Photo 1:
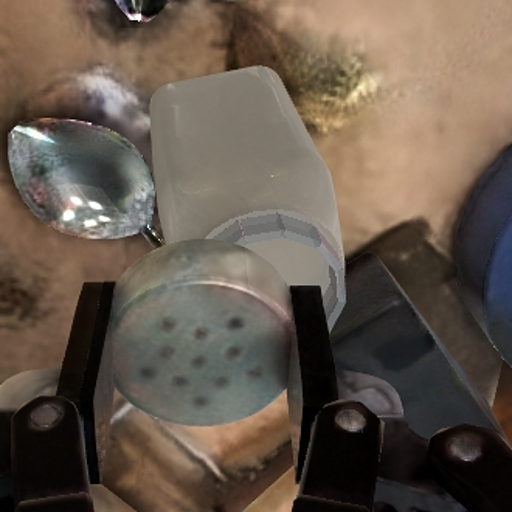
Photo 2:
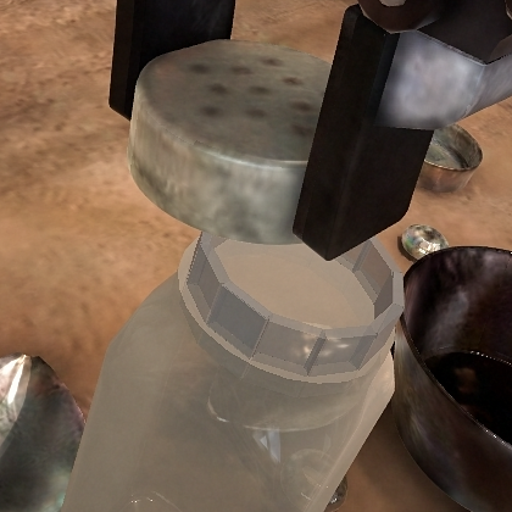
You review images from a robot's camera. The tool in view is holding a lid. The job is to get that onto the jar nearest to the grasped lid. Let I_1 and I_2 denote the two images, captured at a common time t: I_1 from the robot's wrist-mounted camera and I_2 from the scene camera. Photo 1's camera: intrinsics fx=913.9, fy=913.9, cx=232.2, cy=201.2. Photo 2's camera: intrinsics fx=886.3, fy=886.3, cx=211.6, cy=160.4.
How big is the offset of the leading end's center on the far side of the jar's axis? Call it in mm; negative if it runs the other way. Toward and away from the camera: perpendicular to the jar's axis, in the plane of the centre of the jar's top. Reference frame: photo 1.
-4.1
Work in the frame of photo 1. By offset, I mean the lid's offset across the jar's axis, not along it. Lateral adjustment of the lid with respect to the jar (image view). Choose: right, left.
Right
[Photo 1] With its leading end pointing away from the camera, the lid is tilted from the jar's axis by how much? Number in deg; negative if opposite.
-2
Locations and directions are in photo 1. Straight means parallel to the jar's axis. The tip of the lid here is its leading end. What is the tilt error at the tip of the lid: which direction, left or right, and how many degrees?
Right, 6°
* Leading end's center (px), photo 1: [201, 312]
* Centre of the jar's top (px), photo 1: [271, 298]
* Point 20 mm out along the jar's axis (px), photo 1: [287, 349]
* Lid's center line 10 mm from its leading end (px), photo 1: [200, 341]
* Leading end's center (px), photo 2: [245, 173]
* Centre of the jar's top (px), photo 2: [304, 258]
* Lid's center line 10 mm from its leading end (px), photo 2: [256, 123]
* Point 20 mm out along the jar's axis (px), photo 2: [347, 161]
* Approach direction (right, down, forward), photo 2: [-0.27, 0.79, 0.54]
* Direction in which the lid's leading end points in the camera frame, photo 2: [-0.16, 0.83, 0.54]
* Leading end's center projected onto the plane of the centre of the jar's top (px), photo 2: [237, 197]
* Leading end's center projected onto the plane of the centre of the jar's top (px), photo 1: [199, 300]
